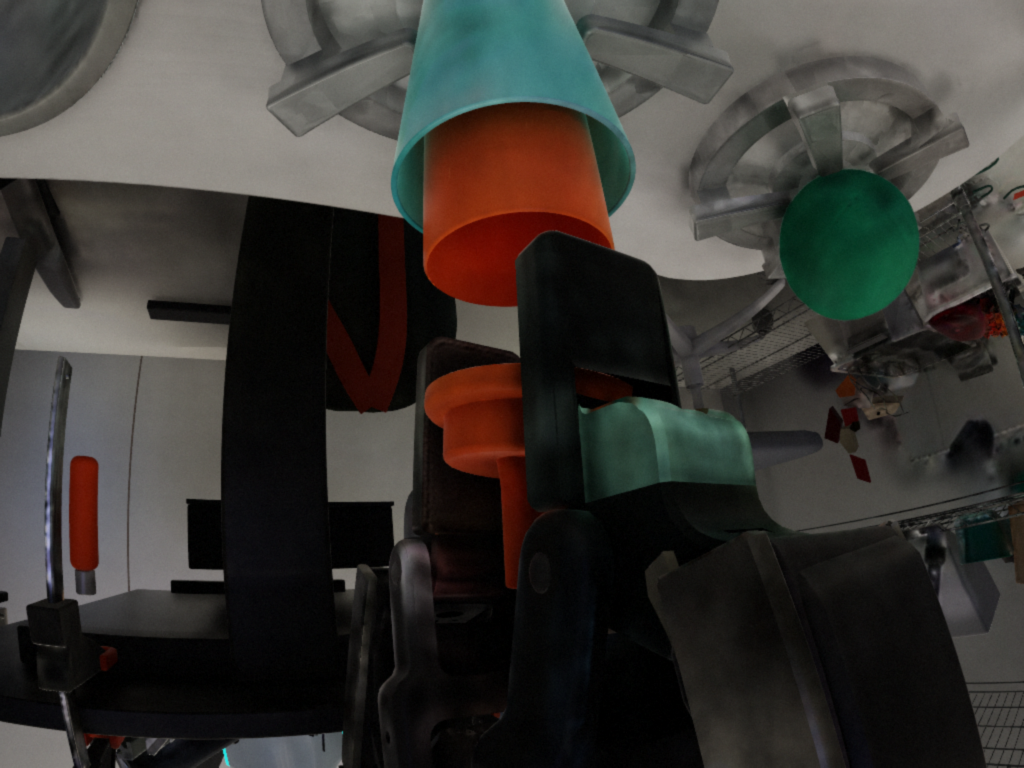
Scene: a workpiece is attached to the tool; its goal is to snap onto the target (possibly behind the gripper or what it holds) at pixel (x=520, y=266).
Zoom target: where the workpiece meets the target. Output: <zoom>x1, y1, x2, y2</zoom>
<zoom>260, 50, 760, 550</zoom>
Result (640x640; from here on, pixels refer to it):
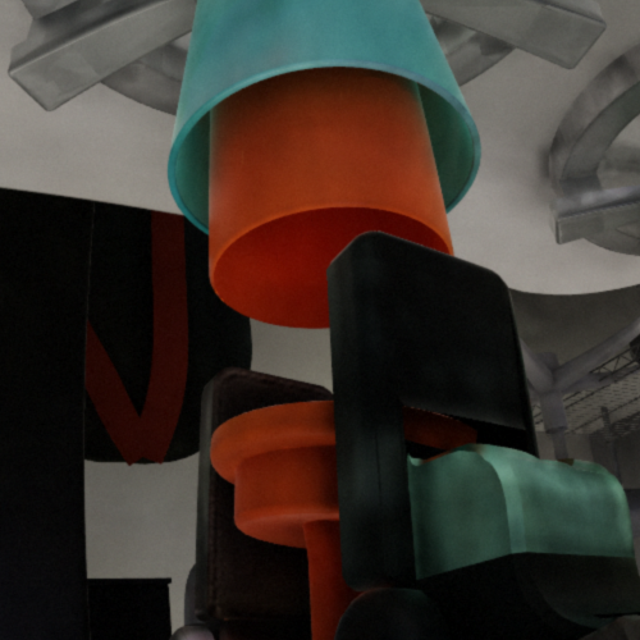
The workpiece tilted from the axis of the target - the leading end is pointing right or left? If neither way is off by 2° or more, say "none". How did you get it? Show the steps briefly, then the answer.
Leading end at (350, 451)
20 mm back along its center line: (343, 608)
If it were straight, that would be at (366, 607)
The difference has a component of 23.0 px left
At about 8.2 px/mm, that's 23.0 / 8.2 = 2.8 mm
Its back end leans asin(2.8 / 20) = 8° that way, so its leading end points right
Final answer: right
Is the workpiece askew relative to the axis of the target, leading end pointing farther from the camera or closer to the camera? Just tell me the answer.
farther
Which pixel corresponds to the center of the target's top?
(332, 276)
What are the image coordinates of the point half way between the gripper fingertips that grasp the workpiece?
(339, 331)
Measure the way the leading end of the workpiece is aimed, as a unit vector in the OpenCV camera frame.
[0.05, -0.94, 0.33]
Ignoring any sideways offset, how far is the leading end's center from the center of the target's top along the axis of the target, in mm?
26.0 mm
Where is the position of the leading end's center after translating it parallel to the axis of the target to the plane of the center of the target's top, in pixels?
(330, 276)
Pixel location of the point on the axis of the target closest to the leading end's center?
(352, 451)
